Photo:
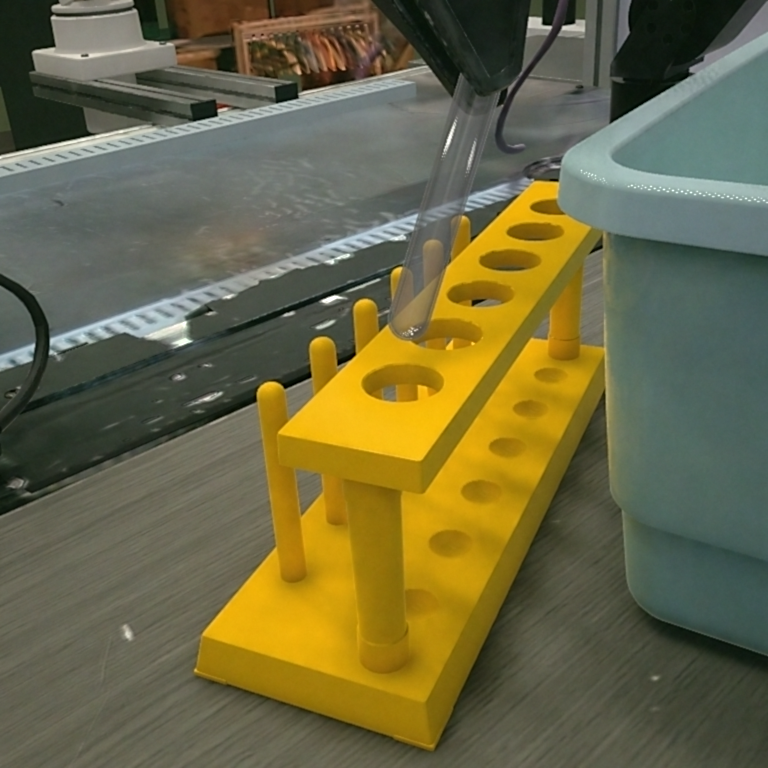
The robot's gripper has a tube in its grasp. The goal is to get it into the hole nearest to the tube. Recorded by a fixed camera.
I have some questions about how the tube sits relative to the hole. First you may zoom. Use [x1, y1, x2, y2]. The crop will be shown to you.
[260, 80, 590, 410]
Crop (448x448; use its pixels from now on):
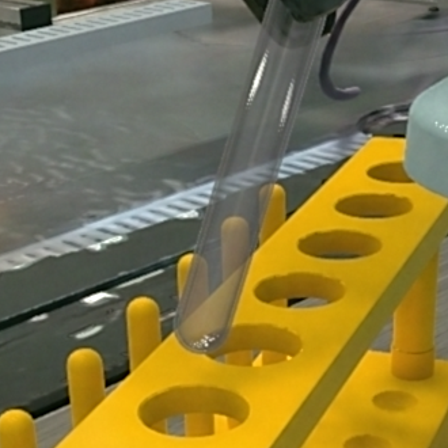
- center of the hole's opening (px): (194, 409)
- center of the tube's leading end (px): (193, 353)
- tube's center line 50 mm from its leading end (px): (265, 114)
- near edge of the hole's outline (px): (196, 436)
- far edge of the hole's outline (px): (193, 384)
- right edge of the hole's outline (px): (250, 406)
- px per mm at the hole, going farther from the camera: 2.4
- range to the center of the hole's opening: 24.3 cm
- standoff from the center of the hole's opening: 0.007 m
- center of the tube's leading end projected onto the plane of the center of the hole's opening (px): (195, 385)
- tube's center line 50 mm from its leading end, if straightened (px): (181, 103)

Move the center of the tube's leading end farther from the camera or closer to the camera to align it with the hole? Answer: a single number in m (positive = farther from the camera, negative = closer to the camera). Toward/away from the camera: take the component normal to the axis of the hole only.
-0.010

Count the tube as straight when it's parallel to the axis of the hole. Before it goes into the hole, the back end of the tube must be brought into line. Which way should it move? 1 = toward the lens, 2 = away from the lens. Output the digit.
1

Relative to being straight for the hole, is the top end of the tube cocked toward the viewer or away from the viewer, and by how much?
Away from the viewer, 29°

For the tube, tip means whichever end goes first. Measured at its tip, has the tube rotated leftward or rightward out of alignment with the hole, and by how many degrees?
Leftward, 20°

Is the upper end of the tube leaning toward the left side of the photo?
No
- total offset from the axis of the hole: 0.010 m
